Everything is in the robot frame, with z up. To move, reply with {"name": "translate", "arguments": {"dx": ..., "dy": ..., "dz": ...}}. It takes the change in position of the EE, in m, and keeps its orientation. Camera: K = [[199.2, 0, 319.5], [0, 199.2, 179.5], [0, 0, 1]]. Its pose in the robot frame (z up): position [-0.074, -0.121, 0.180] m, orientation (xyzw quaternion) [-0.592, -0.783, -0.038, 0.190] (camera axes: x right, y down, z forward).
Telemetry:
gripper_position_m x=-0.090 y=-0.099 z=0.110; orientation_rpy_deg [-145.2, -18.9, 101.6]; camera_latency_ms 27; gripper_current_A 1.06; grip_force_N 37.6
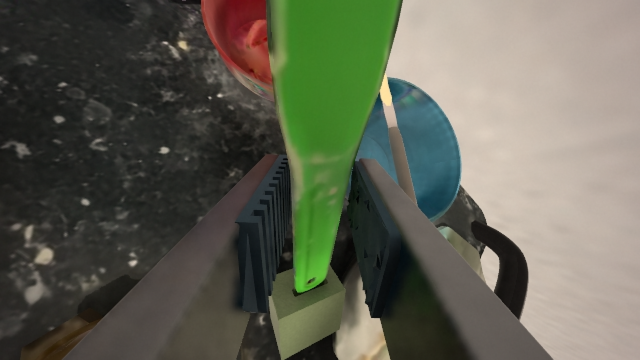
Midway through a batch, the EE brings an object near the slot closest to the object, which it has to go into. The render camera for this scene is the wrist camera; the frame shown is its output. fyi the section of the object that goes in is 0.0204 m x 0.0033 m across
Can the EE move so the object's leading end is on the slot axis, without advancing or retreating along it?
{"name": "translate", "arguments": {"dx": -0.001, "dy": 0.000, "dz": -0.002}}
